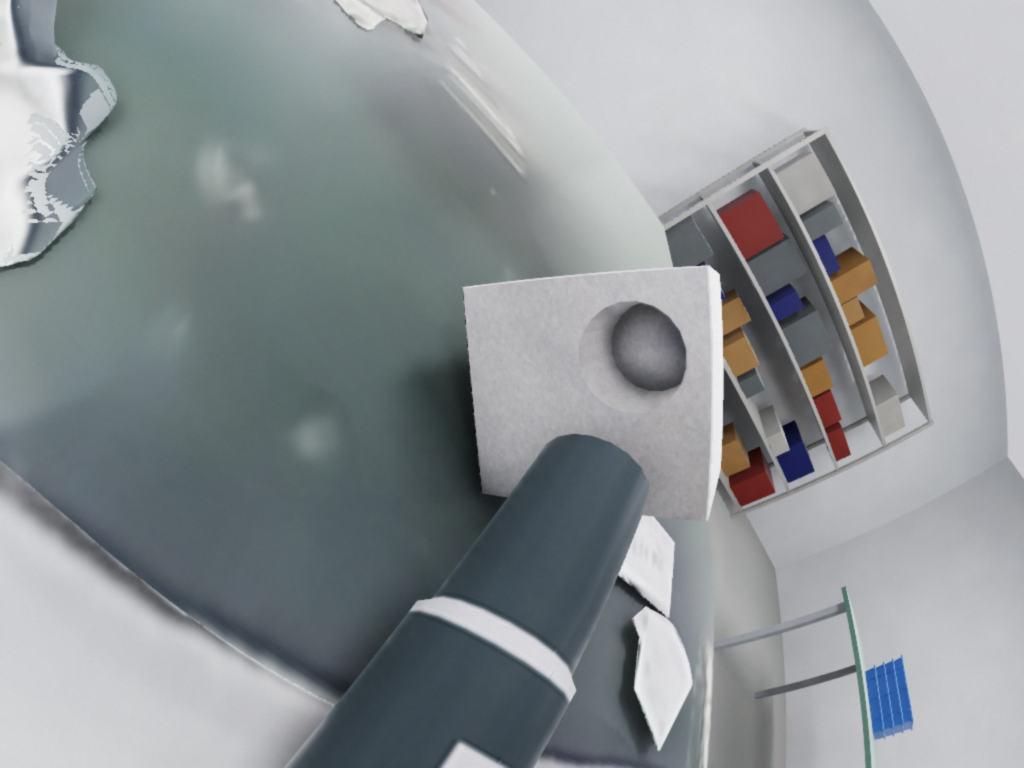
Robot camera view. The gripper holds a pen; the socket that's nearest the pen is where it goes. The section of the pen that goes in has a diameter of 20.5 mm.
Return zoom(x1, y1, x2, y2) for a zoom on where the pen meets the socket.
zoom(230, 148, 850, 768)
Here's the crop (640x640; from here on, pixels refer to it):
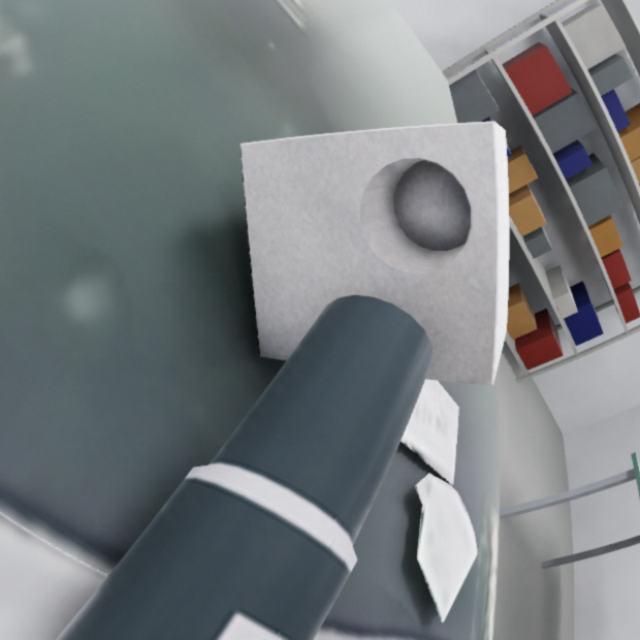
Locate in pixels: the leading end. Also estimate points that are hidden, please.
[374, 343]
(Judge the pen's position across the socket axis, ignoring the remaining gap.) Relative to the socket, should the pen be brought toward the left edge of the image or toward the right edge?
It should be brought toward the left edge.
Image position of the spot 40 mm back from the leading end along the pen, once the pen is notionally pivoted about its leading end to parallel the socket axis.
[224, 488]
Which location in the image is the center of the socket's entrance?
[413, 216]
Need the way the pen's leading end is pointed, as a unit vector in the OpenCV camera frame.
[0.48, -0.54, 0.69]
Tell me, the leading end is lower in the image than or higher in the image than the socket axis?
Lower
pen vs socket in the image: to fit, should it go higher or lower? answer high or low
high
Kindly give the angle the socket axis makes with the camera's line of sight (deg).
17 degrees
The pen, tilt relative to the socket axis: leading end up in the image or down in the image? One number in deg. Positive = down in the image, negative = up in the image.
-23
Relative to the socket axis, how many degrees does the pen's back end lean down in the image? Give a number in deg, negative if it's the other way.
+23
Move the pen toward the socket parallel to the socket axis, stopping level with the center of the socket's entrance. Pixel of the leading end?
[416, 297]
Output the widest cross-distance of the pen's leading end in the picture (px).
121 px
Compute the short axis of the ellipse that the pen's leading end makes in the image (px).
78 px
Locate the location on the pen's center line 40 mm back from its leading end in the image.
[243, 563]
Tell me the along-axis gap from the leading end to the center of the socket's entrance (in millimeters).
26.5 mm
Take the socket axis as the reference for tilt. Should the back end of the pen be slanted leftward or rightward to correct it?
It should be slanted rightward.
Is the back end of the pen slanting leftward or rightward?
It slants leftward.
